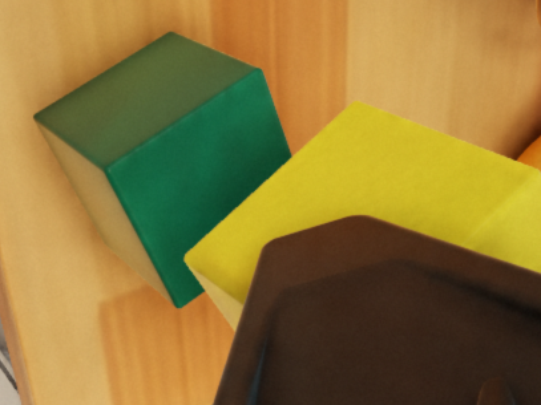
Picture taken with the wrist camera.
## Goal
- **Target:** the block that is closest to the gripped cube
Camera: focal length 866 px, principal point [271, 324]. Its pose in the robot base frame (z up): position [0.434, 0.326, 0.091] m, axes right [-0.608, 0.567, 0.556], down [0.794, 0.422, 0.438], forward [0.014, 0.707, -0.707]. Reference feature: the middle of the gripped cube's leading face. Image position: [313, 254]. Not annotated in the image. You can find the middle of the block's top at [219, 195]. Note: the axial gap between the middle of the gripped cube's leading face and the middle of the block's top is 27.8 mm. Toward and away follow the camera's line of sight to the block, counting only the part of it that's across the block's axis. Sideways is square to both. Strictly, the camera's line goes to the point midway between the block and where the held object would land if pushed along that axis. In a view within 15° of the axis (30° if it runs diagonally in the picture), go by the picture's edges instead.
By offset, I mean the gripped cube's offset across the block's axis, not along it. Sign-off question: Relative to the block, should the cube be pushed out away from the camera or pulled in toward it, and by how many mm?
Out away from the camera, 3.1 mm

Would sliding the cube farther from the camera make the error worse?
No

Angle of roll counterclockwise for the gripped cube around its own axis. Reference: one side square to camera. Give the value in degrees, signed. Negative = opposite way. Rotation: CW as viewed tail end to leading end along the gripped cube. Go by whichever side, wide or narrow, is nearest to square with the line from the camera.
-22

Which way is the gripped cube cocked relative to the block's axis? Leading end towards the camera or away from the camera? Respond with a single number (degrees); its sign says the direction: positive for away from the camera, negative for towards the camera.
-1

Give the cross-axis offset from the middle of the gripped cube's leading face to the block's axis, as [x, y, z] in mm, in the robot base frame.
[-0.2, 3.0, 0.0]

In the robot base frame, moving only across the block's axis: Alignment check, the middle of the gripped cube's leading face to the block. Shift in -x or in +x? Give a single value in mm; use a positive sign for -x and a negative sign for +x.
+0.2

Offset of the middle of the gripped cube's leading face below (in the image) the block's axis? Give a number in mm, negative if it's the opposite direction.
-0.1

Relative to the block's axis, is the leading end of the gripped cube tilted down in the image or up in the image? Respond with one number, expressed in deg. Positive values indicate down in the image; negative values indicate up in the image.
+1

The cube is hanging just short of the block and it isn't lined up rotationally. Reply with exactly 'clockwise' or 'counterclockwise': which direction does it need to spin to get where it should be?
clockwise

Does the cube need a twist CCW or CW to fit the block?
It needs a 9° twist CW.

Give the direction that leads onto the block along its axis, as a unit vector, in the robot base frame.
[0.00, 0.00, -1.00]

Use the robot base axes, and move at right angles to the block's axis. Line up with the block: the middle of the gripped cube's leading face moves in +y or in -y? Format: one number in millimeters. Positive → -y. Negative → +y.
-3.0

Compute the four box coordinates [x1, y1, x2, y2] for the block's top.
[103, 66, 315, 313]

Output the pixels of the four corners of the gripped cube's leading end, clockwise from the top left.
[179, 256], [354, 96], [420, 252], [277, 392]

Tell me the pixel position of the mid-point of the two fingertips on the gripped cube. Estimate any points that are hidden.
[370, 324]

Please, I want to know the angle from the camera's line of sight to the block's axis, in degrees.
37 degrees

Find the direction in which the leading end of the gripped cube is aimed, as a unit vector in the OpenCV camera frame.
[-0.58, -0.43, 0.69]

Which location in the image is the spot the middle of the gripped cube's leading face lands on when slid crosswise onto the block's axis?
[326, 263]

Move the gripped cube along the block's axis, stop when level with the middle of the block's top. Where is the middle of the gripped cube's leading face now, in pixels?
[207, 185]

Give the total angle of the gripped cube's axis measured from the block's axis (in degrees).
2 degrees

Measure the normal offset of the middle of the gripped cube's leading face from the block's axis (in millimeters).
3.1 mm
